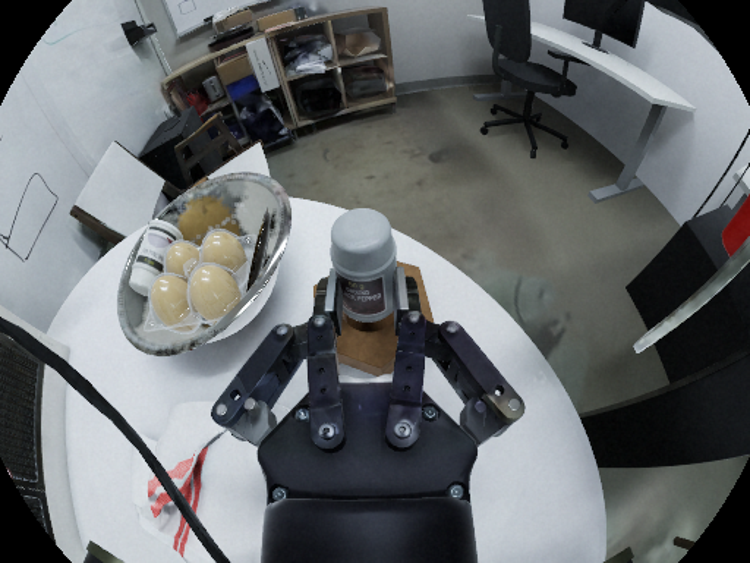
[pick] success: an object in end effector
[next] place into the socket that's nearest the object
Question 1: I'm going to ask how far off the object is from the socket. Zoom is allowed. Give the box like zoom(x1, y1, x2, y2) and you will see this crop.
zoom(250, 180, 430, 360)
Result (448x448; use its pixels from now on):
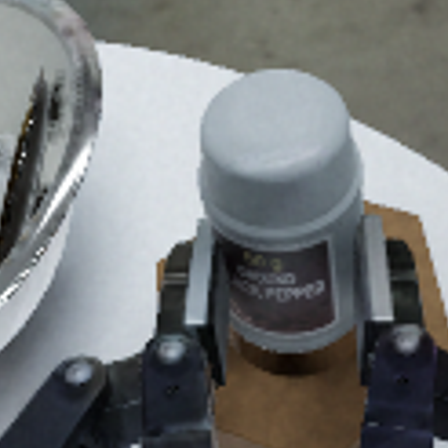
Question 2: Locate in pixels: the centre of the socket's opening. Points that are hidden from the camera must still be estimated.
[297, 306]
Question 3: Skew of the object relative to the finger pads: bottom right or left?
right
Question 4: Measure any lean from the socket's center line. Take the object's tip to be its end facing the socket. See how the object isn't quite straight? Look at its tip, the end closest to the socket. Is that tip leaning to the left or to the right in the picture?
Left
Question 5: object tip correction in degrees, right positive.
3.7
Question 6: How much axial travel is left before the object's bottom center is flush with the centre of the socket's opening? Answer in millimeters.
14.7 mm
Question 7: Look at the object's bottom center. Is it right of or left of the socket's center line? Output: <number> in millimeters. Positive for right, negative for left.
0.8
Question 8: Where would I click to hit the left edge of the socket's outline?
[225, 325]
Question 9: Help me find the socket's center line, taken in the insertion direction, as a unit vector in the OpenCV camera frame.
[0.10, 0.51, 0.85]
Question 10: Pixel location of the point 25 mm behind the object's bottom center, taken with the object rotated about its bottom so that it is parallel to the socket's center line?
[282, 236]
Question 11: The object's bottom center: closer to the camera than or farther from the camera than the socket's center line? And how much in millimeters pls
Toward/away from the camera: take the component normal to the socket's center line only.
0.1 mm farther
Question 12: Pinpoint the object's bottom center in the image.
[294, 283]
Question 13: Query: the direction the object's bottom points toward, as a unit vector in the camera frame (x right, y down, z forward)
[0.04, 0.54, 0.84]
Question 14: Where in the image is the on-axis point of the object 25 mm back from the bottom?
[288, 234]
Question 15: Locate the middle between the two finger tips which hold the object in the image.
[288, 246]
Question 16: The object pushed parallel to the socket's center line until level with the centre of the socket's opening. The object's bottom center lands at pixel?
[300, 306]
